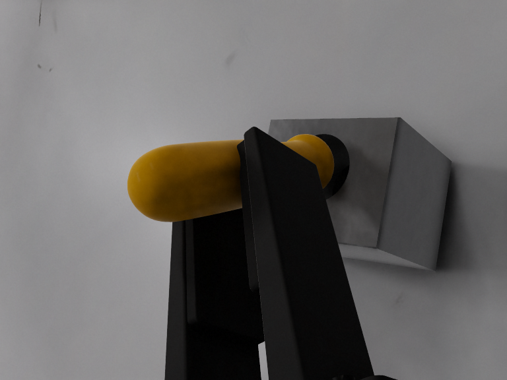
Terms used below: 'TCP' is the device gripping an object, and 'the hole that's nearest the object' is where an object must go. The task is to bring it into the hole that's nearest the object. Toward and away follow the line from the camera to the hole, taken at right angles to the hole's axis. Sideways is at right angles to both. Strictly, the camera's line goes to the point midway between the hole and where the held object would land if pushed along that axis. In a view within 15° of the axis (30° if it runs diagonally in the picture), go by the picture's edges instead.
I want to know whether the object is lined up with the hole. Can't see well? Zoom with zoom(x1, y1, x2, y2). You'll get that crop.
zoom(180, 0, 430, 250)
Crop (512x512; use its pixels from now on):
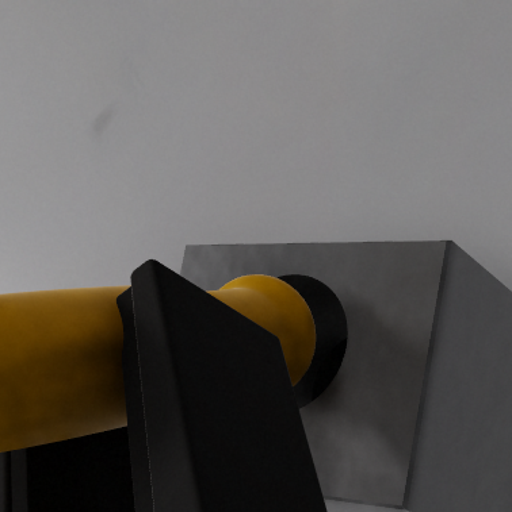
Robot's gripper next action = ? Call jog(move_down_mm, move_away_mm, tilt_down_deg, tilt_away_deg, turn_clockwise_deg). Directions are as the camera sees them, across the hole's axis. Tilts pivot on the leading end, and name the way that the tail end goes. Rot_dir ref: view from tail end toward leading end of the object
jog(-0.3, -0.1, -16, 13, 0)
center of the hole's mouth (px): x=281, y=343
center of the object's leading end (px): x=263, y=335
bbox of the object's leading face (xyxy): [210, 274, 319, 396]
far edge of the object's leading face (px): x=213, y=313
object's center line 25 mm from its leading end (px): x=179, y=347
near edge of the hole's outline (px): x=336, y=373
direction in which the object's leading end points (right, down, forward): [0.55, -0.10, 0.83]
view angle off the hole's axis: 35°
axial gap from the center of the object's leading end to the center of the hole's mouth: 5.3 mm
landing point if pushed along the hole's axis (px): x=280, y=345
